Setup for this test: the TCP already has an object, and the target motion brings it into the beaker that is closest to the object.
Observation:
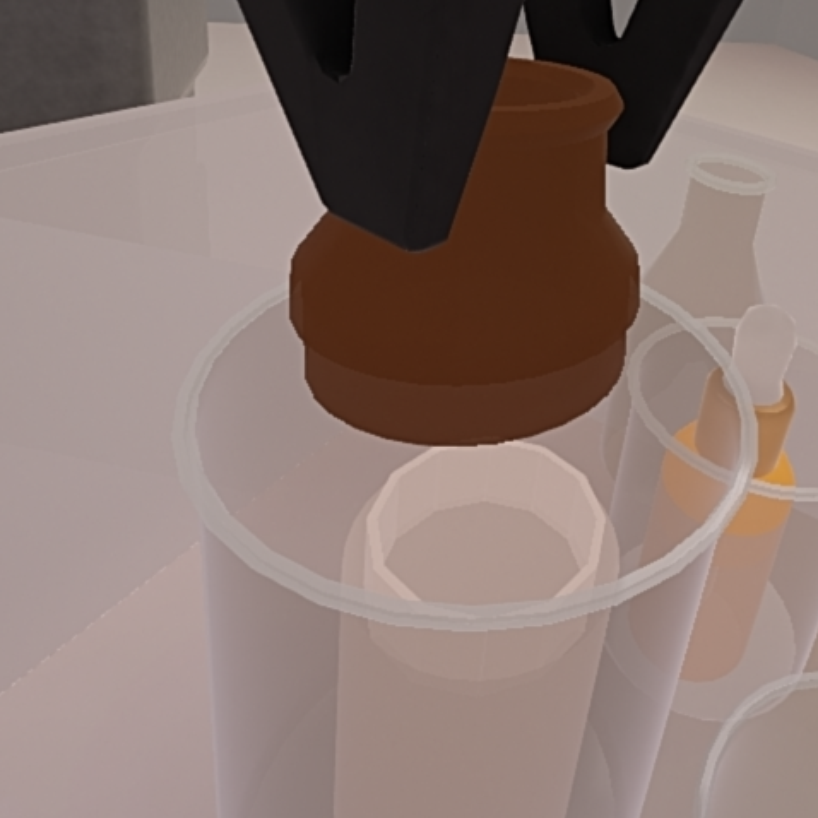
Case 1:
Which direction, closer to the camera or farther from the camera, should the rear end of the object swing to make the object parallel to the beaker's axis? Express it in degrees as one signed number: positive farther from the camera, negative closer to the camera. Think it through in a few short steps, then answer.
Lower end at [471, 345]
20 mm back along its center line: [473, 195]
If it were straight, that would be at [487, 201]
The difference has a component of 4.7 px farther from the camera
At about 3.55 px/mm, that's 4.7 / 3.55 = 1.3 mm
Its rear end leans asin(1.3 / 20) = 4° that way, so its lower end points closer to the camera
So: -4

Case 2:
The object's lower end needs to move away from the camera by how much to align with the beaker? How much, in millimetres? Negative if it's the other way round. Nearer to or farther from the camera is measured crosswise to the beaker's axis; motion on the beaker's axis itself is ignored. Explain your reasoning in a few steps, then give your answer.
Lower end at [471, 345], beaker at [490, 369]
Gap along the axis ≈ 5.6 mm
Pushed straight in, it lands at [468, 382]
Its miss has a component of 14.6 px closer to the camera
Scale that way ≈ 4.83 px/mm
Offset = 14.6 / 4.83 = 3.0 mm
So: 3.0

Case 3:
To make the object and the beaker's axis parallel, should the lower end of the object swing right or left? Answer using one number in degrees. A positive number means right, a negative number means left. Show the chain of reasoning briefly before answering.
Lower end at [471, 345]
20 mm back along its center line: [473, 195]
If it were straight, that would be at [487, 201]
The difference has a component of 13.8 px left
At about 8.77 px/mm, that's 13.8 / 8.77 = 1.6 mm
Its rear end leans asin(1.6 / 20) = 5° that way, so its lower end points right
So: -5

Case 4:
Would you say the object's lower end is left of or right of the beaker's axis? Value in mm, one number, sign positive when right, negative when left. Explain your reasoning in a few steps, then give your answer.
Lower end at [471, 345], beaker at [490, 369]
Gap along the axis ≈ 5.6 mm
Pushed straight in, it lands at [468, 382]
Its miss has a component of 21.2 px left
Scale that way ≈ 7.8 px/mm
Offset = 21.2 / 7.8 = 2.7 mm
So: -2.7
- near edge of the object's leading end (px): [456, 447]
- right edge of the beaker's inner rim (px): [737, 385]
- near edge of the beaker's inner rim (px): [469, 602]
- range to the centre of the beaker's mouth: 10.3 cm
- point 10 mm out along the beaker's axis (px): [498, 304]
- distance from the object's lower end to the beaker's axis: 4.1 mm
